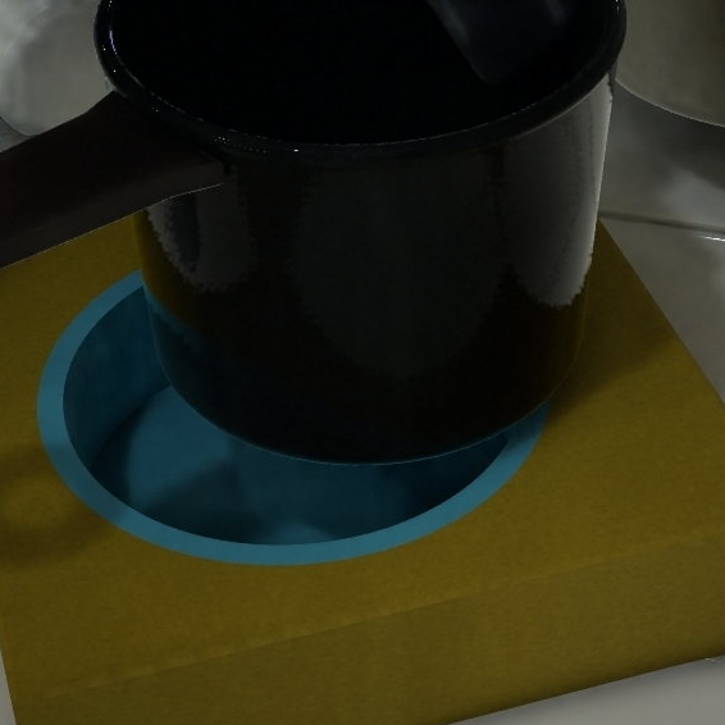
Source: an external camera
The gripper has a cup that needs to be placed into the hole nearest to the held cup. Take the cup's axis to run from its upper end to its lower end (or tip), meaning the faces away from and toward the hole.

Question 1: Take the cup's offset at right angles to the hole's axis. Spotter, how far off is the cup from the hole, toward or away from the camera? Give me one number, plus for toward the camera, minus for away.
-8.3 mm
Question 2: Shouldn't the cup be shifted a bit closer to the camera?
Yes
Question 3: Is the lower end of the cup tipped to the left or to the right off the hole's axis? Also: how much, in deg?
0 degrees
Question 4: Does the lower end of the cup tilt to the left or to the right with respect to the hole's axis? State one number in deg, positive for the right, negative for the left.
0
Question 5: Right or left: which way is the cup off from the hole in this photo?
It's off to the right.
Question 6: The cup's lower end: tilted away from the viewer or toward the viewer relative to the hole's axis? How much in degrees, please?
toward, 1 degree
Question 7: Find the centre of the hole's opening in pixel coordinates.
[295, 380]
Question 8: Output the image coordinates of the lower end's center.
[369, 333]
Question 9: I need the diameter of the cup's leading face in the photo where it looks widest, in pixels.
412 px
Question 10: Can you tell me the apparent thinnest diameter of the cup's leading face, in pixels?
256 px
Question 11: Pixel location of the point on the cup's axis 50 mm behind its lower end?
[359, 72]
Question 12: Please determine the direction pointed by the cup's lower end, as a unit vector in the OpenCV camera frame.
[0.02, 0.77, 0.64]
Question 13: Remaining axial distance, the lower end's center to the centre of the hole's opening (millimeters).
2.3 mm
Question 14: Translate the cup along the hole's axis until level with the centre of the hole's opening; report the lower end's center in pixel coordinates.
[369, 344]
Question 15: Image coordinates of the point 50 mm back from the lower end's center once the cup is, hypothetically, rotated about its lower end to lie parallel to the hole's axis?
[361, 75]
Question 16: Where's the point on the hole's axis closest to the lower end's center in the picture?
[294, 369]
